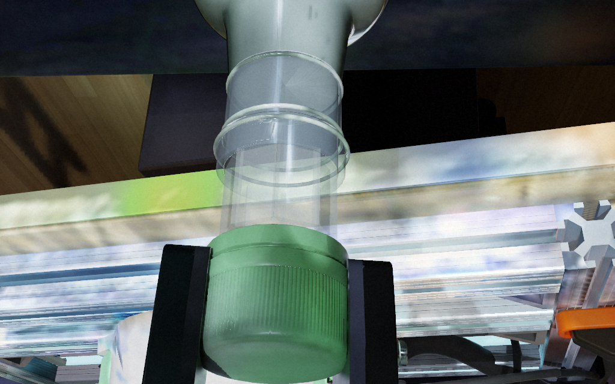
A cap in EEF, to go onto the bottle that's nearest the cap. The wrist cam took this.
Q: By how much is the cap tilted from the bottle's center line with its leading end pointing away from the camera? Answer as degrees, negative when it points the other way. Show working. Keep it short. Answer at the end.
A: Leading end at [276, 258]
10 mm back along its center line: [274, 312]
If it were straight, that would be at [274, 314]
The difference has a component of 1.3 px nearer to the camera
At about 1.83 px/mm, that's 1.3 / 1.83 = 0.7 mm
Its tail end leans asin(0.7 / 10) = 4° that way, so its leading end points further from the camera
=> +4
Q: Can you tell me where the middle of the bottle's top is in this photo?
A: [277, 242]
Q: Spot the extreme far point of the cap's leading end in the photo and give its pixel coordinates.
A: [275, 287]
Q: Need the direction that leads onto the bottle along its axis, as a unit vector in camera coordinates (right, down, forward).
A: [0.02, -0.88, 0.47]
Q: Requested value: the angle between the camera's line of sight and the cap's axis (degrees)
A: 64°
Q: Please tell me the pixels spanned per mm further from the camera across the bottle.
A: 2.3
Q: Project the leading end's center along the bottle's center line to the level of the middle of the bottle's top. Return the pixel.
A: [277, 242]
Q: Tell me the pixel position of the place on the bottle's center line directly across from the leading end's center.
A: [276, 257]
